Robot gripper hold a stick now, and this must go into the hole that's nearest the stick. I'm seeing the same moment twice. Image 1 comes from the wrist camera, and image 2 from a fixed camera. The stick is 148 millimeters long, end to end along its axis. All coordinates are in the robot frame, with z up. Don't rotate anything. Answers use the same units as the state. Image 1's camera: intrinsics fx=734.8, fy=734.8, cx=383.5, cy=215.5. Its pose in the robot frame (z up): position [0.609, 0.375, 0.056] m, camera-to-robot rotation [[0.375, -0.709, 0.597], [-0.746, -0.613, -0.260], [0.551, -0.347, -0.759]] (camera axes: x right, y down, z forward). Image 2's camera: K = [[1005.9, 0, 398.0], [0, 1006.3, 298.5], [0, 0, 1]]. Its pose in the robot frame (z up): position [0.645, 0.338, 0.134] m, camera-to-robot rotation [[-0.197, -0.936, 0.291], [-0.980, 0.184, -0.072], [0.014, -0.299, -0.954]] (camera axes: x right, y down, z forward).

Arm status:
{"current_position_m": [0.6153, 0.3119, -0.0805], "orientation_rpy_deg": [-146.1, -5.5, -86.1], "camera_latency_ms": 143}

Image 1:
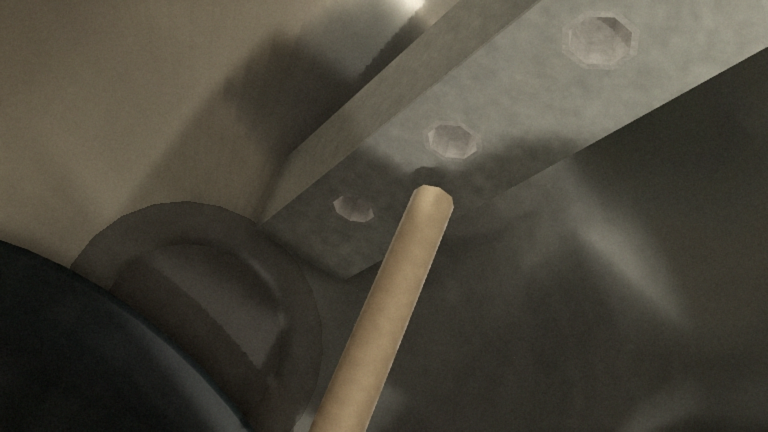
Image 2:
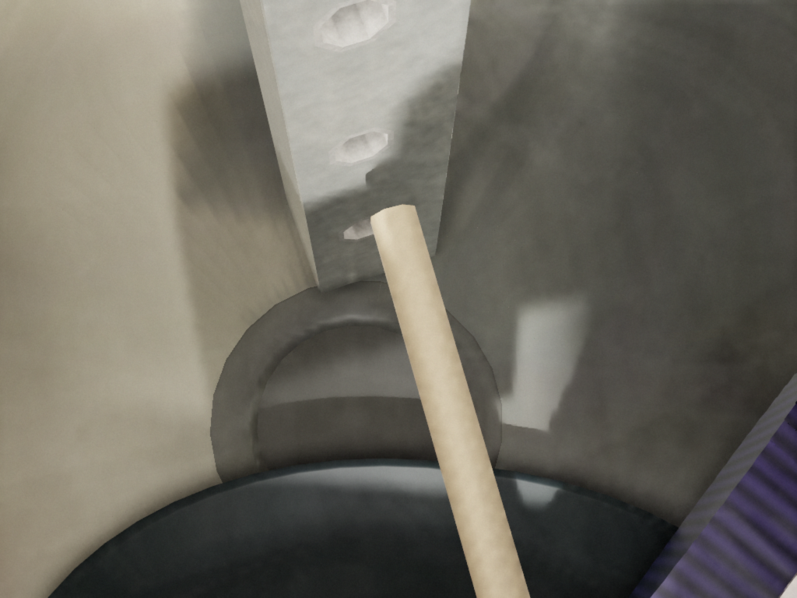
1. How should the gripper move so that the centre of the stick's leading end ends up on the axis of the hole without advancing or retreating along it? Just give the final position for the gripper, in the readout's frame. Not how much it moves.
[0.6150, 0.3137, -0.0761]

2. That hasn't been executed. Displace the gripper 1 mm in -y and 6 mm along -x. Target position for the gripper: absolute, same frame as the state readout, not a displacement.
[0.6093, 0.3109, -0.0805]
